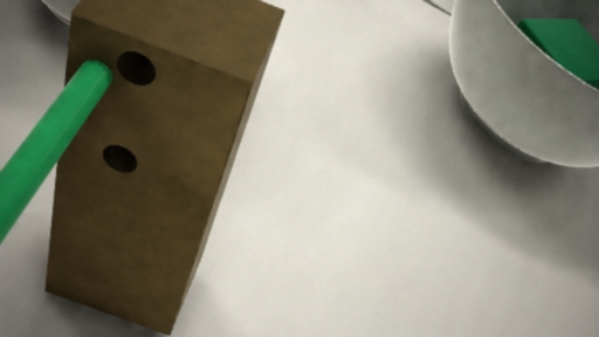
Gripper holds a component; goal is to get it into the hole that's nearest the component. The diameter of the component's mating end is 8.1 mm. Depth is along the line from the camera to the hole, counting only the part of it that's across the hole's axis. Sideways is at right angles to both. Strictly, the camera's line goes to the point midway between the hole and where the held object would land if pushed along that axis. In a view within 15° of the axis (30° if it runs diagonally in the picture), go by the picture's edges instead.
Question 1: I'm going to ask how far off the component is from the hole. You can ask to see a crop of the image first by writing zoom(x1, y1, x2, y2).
zoom(20, 10, 180, 170)
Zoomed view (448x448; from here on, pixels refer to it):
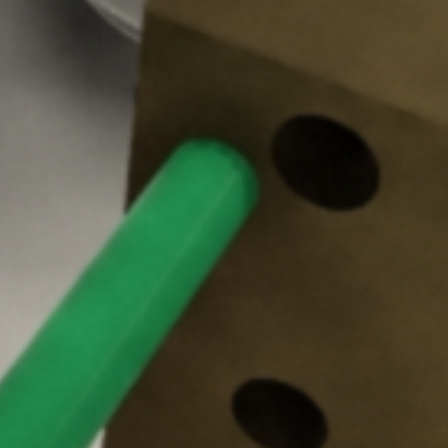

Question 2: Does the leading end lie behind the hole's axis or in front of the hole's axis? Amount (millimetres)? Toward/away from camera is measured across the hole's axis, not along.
5.9 mm behind

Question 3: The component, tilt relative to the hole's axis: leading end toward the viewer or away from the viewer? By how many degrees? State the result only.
6° away

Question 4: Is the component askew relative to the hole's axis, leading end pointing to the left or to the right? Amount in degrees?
1° left

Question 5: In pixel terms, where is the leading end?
[213, 180]

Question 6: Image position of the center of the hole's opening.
[325, 163]

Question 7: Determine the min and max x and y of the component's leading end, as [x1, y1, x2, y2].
[168, 139, 258, 220]

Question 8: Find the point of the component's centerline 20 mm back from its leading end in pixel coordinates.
[124, 307]

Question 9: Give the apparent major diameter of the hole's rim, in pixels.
118

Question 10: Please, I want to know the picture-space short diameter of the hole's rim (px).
84

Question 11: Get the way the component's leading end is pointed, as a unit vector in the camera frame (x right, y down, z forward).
[0.13, -0.60, 0.79]

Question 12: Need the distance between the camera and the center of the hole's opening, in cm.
18.3 cm

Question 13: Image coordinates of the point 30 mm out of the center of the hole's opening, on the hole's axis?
[181, 381]

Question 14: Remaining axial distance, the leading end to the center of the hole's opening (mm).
3.4 mm

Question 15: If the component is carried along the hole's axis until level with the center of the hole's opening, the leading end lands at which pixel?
[229, 158]

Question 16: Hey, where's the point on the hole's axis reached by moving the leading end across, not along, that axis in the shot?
[311, 185]

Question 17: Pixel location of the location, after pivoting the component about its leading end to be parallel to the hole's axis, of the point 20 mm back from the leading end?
[111, 321]
